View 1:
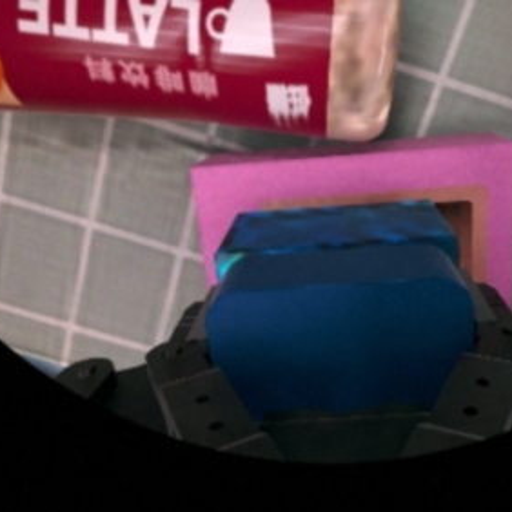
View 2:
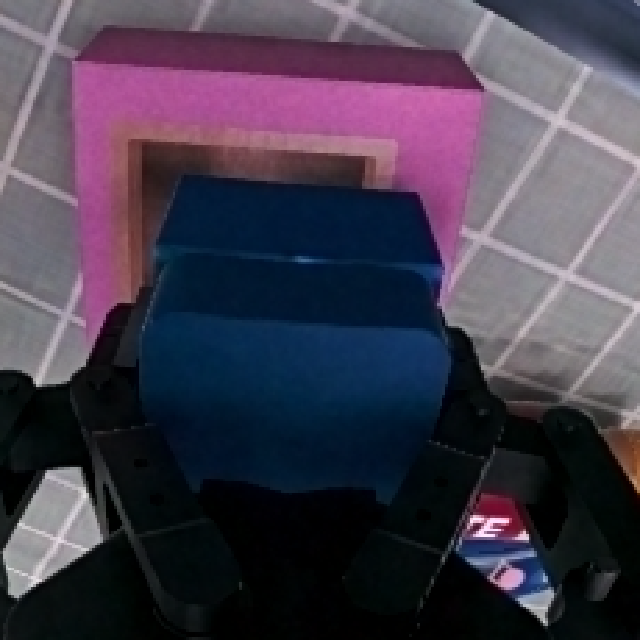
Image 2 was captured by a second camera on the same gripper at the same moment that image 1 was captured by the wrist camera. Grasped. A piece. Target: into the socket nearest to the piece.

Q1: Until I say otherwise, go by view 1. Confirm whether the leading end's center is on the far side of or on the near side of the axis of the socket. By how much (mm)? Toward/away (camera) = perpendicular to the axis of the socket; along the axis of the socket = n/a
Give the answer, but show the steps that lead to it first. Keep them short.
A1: View 1: leading end at [339, 295], socket at [377, 298]
View 2: leading end at [290, 286], socket at [245, 254]
Let g be the gap along the axis, d the offset away from view 1's camera, and s the offset to the right in view 1
s ≈ -13.0 mm
In view 1 it looks -3.3 mm out along the axis: 0.38 g + 0.92 d + 0.08 s = -3.3
In view 2 it looks 7.5 mm out along the axis: 0.54 g - 0.84 d + 0.05 s = 7.5
Solving: g = 6.9 mm, d = -5.3 mm
Answer: 5.3 mm to the near side

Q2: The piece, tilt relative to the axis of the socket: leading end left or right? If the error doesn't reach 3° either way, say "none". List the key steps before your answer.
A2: Leading end at [339, 295]
50 mm back along its center line: [343, 375]
If it were straight, that would be at [339, 367]
The difference has a component of 2.7 px right
At about 3.92 px/mm, that's 2.7 / 3.92 = 0.7 mm
Its back end leans asin(0.7 / 50) = 1° that way, so its leading end points left
Answer: none

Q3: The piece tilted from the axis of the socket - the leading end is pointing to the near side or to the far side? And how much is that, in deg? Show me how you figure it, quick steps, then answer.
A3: If it were straight, the piece would be seen about 21° from end-on
It's seen about 24° from end-on
Its back end leans 24 - 21 = 3° to the far side, so its leading end points to the near side
Answer: 3° to the near side

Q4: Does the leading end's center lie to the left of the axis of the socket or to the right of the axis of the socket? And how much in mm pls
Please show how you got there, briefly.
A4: Leading end at [339, 295], socket at [377, 298]
Gap along the axis ≈ 6.9 mm
Pushed straight in, it lands at [339, 288]
Its miss has a component of 37.0 px left
Scale that way ≈ 2.85 px/mm
Offset = 37.0 / 2.85 = 13.0 mm
Answer: 13.0 mm left

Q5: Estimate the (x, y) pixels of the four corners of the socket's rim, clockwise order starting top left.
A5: [274, 214], [472, 200], [472, 375], [293, 386]

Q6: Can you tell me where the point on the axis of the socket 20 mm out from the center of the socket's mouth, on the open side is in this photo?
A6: [381, 322]

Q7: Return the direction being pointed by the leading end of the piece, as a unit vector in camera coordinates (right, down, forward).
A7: [0.01, -0.35, 0.94]

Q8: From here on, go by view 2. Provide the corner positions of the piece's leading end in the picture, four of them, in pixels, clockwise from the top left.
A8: [179, 172], [420, 191], [387, 380], [175, 364]

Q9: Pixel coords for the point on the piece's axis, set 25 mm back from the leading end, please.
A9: [289, 339]

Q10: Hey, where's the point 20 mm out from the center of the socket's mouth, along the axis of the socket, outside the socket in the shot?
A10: [241, 296]

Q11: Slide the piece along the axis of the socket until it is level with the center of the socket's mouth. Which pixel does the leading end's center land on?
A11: [290, 272]
